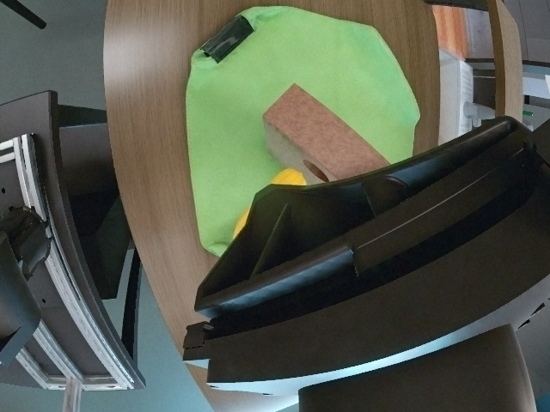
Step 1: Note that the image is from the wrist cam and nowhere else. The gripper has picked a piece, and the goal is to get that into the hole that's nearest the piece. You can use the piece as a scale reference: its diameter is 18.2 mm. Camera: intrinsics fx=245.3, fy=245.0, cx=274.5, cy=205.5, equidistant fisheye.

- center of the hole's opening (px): (315, 171)
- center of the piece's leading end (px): (301, 172)
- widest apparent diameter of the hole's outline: 34 px
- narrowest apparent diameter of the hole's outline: 8 px
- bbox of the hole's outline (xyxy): [302, 159, 329, 182]
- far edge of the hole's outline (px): (313, 173)
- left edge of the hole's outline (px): (302, 159)
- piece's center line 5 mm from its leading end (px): (295, 178)
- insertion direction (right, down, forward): [0.65, -0.76, 0.01]
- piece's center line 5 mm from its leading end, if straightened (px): (295, 179)
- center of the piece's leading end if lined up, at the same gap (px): (306, 181)
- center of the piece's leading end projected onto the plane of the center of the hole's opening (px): (311, 161)
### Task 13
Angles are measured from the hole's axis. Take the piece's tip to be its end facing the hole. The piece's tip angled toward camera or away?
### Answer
toward
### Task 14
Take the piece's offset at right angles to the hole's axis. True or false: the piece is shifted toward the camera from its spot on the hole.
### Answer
True
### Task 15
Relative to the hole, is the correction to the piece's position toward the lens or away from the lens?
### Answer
Away from the lens
